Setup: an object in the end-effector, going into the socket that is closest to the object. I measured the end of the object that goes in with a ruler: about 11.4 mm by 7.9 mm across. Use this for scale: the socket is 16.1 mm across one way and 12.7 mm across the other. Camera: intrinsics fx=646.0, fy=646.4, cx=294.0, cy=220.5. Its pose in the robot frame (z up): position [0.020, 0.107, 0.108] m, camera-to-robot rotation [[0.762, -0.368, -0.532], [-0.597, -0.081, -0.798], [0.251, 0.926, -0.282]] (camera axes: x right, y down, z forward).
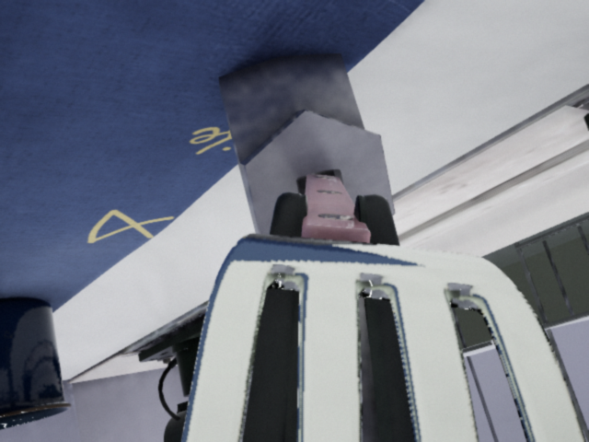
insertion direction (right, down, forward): [-0.15, -0.12, 0.98]

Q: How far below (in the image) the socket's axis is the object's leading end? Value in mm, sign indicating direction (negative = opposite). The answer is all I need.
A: -1.6

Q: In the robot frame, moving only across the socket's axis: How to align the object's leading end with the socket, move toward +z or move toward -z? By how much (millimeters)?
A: 1.4 mm +z

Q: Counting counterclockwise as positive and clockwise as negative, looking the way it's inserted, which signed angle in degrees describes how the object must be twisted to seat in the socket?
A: 17°

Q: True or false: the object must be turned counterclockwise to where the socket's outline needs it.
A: True
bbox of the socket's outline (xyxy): [295, 167, 347, 212]
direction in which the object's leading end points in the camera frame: [0.02, -0.14, 0.99]
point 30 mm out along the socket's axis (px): (340, 197)

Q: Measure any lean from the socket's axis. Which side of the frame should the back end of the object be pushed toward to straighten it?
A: Right

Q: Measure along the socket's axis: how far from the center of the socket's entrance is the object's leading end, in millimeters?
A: Hard to tell when looking along the axis: probably 0 to 18 mm. A side view would help.
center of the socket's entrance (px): (321, 189)

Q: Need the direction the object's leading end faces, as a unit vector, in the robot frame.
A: [-0.45, -0.79, -0.41]
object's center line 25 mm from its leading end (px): (323, 192)

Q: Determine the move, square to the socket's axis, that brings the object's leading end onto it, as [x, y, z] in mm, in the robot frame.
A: [-0.8, -0.2, 1.4]

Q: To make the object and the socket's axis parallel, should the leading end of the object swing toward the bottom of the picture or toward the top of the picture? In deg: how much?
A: 1 degree down

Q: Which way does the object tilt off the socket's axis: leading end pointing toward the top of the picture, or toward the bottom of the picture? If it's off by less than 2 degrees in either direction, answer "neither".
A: neither
